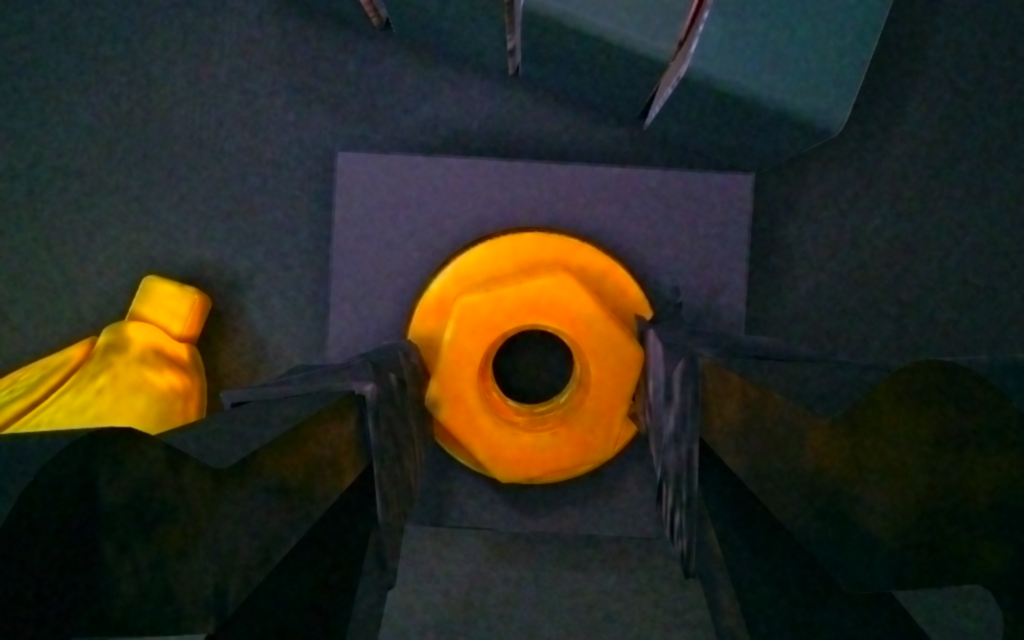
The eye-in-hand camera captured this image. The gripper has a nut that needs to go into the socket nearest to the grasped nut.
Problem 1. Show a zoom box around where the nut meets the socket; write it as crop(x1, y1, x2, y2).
crop(320, 90, 800, 570)
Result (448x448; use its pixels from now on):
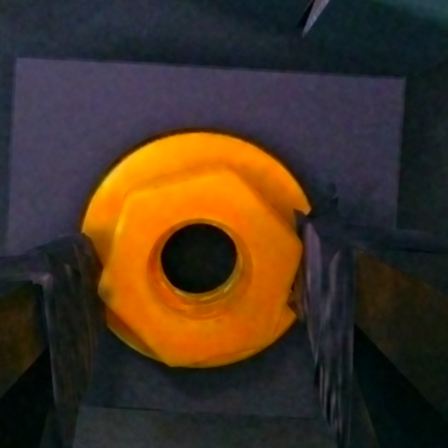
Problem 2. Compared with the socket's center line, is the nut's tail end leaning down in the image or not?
yes
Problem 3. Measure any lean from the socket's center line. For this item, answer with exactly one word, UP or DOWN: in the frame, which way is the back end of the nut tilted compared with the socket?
DOWN
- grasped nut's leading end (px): (198, 251)
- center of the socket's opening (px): (197, 247)
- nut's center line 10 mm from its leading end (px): (199, 266)
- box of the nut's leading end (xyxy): [80, 132, 317, 365]
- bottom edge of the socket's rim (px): (197, 365)
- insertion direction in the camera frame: [0.01, -0.03, 1.00]
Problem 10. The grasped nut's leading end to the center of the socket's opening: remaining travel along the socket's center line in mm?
Unclear when looking along the axis: probably 0 to 8 mm. A side view would help.
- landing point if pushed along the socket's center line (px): (198, 248)
